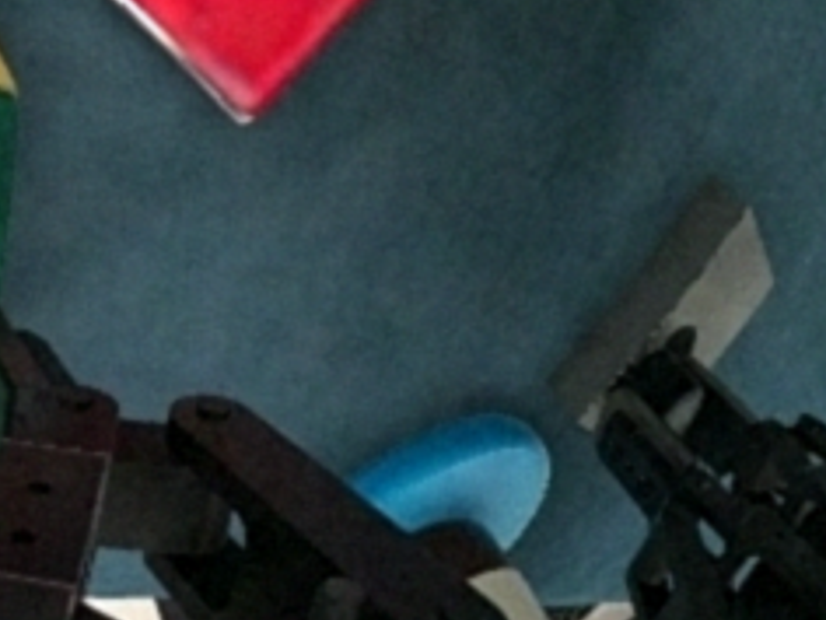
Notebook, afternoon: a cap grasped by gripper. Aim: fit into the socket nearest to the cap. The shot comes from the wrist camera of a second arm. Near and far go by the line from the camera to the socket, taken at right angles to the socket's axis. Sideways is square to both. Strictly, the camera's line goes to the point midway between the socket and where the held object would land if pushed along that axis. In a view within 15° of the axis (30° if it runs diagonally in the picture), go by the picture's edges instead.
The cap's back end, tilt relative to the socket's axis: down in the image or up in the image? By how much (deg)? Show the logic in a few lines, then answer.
Leading end at [638, 385]
10 mm back along its center line: [656, 406]
If it were straight, that would be at [655, 406]
The difference has a component of 1.1 px up in the image
At about 3.14 px/mm, that's 1.1 / 3.14 = 0.4 mm
Its back end leans asin(0.4 / 10) = 2° that way, so its leading end points down in the image
Answer: up, 2°
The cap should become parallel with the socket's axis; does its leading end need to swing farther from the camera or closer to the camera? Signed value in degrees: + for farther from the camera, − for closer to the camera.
+1
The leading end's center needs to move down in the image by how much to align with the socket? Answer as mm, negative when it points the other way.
-11.1
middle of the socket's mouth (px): [665, 365]
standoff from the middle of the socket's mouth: 1.5 mm
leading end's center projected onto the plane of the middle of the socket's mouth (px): [635, 382]
